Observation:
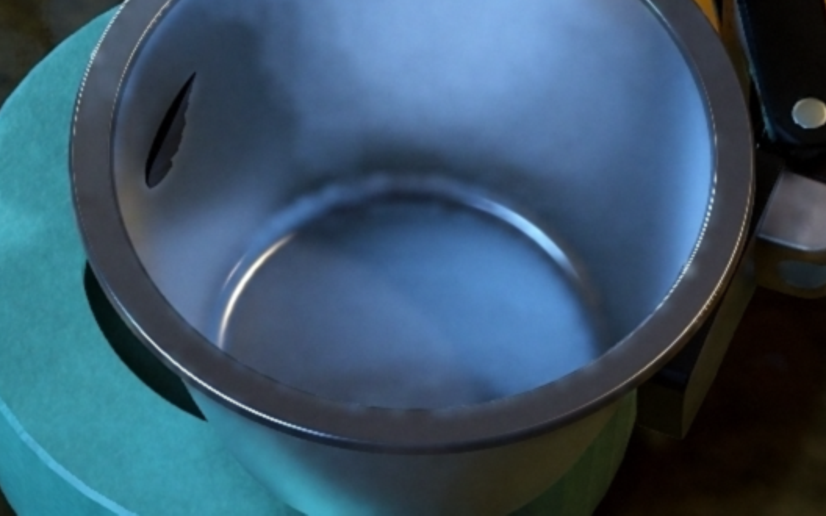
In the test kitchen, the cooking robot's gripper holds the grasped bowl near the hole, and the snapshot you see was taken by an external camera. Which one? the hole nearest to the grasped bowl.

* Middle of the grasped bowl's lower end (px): [405, 360]
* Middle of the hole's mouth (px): [307, 241]
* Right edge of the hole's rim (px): [533, 247]
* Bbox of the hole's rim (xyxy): [80, 56, 531, 440]
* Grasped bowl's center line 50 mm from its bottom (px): [412, 175]
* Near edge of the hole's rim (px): [300, 441]
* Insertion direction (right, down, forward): [-0.05, 0.55, 0.84]
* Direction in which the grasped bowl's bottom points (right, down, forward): [-0.05, 0.55, 0.84]

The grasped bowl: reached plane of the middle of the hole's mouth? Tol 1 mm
Yes
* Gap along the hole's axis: 0.4 mm
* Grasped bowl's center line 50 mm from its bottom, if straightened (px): [414, 175]
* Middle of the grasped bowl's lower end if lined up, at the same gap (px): [307, 240]
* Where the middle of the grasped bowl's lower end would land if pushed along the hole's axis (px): [405, 362]

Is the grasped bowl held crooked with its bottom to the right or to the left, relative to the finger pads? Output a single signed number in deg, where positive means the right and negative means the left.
0.2

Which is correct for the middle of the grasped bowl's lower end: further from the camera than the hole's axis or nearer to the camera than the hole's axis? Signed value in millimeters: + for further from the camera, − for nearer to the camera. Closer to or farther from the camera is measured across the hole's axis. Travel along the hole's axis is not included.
-20.1

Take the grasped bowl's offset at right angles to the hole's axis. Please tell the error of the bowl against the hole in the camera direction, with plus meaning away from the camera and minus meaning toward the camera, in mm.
-20.1 mm
